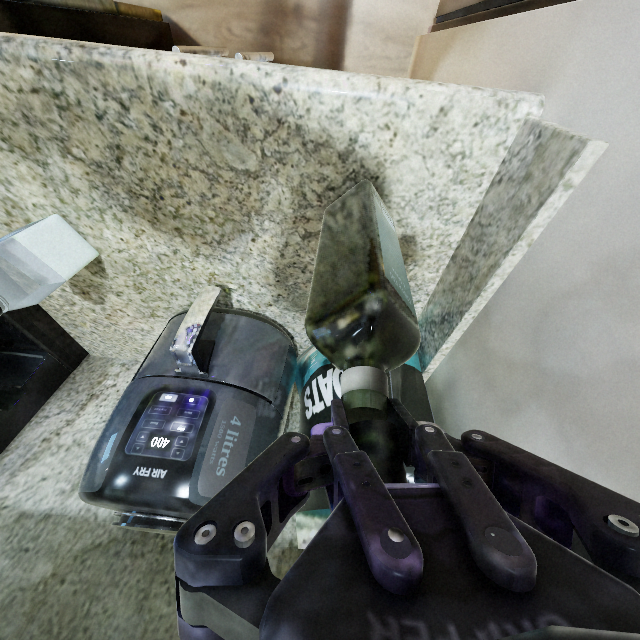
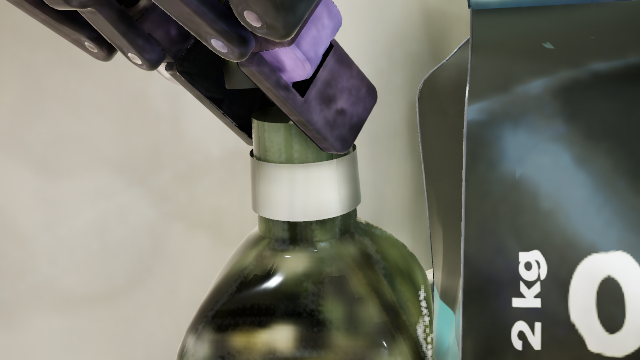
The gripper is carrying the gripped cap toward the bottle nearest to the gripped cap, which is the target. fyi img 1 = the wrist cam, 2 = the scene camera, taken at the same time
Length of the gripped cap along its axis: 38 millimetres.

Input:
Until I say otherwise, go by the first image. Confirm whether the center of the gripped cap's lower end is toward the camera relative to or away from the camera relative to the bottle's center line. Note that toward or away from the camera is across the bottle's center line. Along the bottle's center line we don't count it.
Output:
Toward
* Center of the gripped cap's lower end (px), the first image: (369, 430)
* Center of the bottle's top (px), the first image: (364, 416)
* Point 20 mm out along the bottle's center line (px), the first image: (366, 452)
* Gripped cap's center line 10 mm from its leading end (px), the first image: (372, 449)
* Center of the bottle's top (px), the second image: (300, 112)
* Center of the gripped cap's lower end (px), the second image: (282, 79)
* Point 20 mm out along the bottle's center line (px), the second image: (295, 39)
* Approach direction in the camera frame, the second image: [0.06, 0.95, 0.30]
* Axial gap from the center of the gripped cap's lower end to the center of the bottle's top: 9.6 mm
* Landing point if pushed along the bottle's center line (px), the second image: (284, 114)
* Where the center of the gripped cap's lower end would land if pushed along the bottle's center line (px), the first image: (368, 414)
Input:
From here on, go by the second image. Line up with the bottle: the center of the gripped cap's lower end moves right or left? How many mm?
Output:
Right, 4.4 mm
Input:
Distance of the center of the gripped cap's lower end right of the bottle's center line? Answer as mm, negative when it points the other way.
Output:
-4.4
